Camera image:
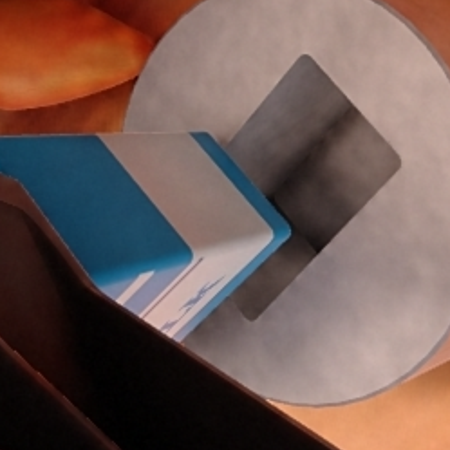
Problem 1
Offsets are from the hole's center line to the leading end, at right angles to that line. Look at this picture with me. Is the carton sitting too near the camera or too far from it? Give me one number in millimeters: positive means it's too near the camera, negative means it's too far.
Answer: -22.2 mm

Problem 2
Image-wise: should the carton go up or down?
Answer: Up

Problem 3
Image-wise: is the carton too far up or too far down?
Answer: Too far down

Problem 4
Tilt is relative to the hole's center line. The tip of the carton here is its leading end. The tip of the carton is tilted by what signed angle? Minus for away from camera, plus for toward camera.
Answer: -13°

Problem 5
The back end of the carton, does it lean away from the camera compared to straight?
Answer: No
